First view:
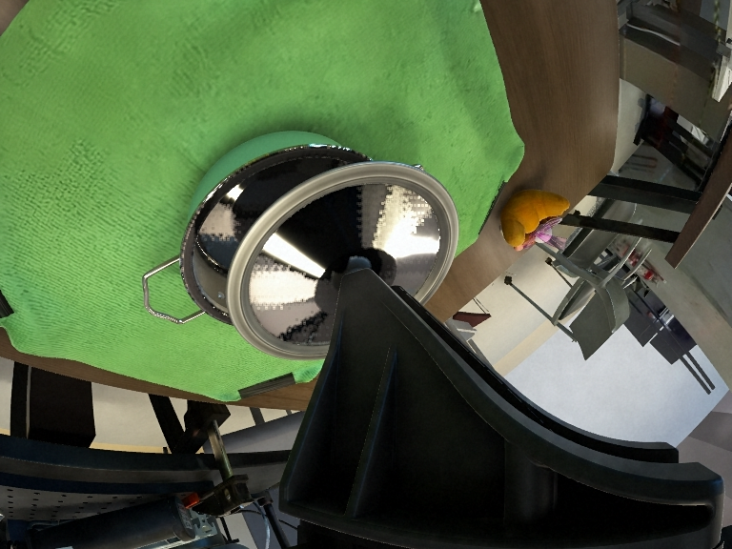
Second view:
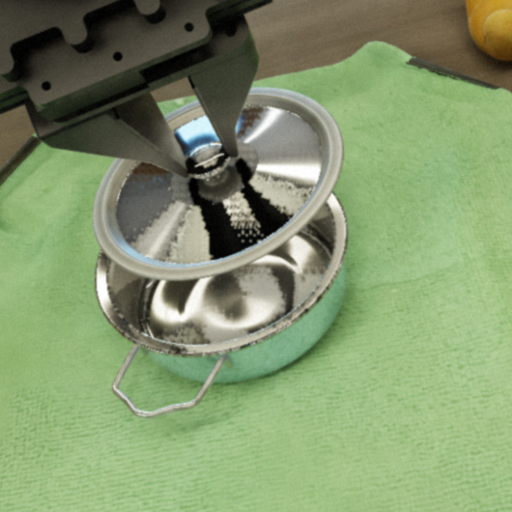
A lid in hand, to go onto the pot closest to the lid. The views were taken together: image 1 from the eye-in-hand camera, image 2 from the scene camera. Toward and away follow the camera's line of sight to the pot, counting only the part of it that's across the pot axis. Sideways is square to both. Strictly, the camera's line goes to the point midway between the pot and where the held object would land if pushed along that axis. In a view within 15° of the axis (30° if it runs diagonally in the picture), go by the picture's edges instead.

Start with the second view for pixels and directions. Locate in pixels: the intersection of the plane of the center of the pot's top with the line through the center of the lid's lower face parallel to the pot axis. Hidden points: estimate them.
[234, 220]
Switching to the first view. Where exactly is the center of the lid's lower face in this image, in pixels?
[352, 276]
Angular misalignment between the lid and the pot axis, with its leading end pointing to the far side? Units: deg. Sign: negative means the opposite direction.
5.2
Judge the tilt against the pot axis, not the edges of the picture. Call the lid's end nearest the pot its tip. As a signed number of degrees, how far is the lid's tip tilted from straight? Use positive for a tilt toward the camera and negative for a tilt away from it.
-5.2°
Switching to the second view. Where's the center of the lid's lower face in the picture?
[218, 180]
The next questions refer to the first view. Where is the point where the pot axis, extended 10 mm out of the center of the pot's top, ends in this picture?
[307, 270]
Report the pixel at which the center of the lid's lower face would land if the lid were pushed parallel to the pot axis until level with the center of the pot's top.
[330, 241]
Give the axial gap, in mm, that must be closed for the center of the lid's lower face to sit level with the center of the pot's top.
22 mm
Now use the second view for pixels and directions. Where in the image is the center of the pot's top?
[220, 247]
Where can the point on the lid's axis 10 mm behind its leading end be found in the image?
[207, 161]
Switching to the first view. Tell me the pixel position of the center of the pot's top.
[299, 254]
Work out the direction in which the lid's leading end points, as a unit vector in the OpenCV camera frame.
[-0.43, -0.64, 0.64]
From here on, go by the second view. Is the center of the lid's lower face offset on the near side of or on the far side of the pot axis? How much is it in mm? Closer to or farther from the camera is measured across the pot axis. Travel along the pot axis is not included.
11 mm to the far side
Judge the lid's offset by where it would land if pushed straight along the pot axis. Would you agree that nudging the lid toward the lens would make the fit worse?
No
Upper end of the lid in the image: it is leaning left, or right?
left
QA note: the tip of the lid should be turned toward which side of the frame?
Left
